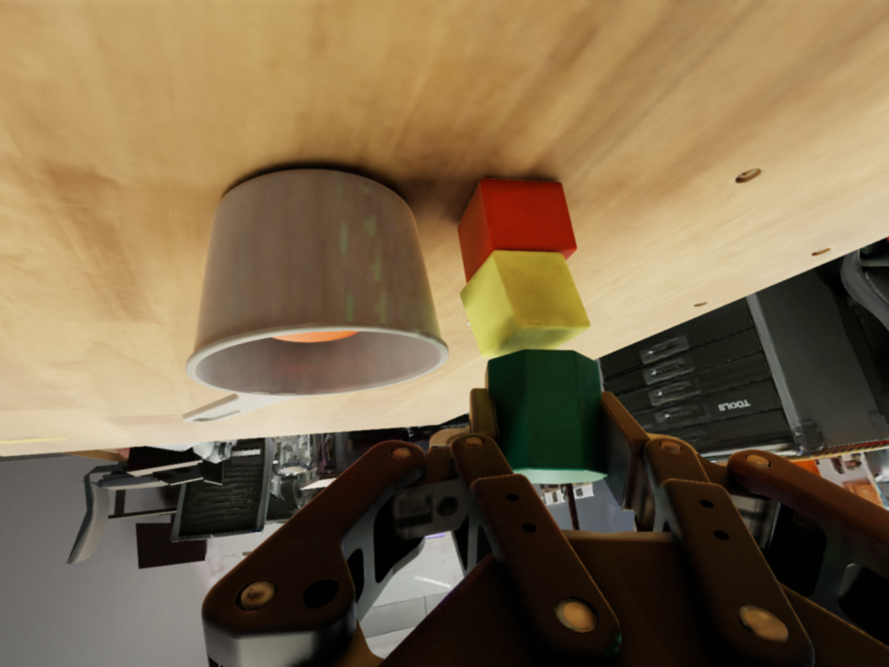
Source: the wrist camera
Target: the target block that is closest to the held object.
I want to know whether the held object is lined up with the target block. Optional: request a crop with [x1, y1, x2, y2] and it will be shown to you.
[410, 290, 650, 530]
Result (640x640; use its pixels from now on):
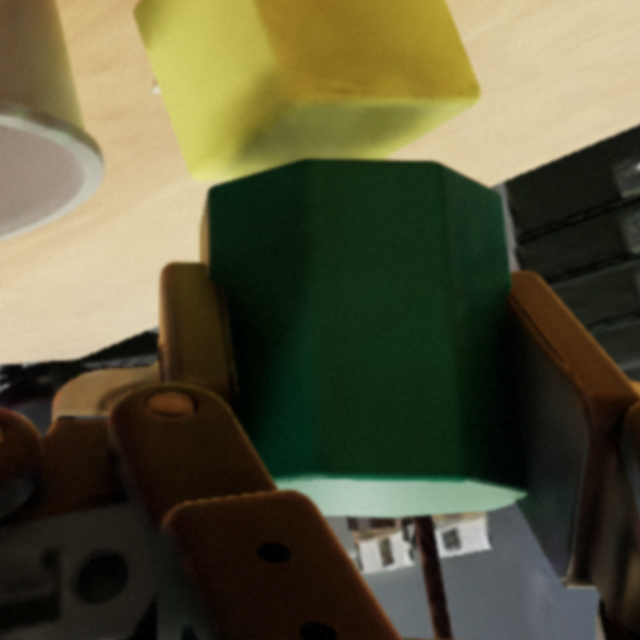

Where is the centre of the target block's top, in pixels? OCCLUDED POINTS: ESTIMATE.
(329, 147)

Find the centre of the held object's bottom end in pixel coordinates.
(343, 208)

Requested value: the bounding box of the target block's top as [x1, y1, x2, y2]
[189, 103, 489, 186]

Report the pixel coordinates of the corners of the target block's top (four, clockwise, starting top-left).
(189, 186), (295, 107), (489, 103), (357, 179)

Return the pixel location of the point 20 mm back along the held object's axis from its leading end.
(352, 357)

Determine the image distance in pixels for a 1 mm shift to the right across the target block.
7.5

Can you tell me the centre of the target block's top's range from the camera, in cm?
17.4 cm

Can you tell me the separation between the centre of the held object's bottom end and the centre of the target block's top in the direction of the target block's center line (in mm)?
8.8

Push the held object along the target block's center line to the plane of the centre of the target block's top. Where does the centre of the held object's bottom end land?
(331, 145)

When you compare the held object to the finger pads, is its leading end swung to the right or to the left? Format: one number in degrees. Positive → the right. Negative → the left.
-0.2

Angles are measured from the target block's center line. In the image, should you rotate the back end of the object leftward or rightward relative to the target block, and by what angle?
Rightward, 7.0°

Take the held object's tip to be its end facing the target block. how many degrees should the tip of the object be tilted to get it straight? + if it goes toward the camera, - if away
+7.4°

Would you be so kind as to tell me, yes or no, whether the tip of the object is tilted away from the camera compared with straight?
Yes

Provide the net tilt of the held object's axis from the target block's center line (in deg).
10.2
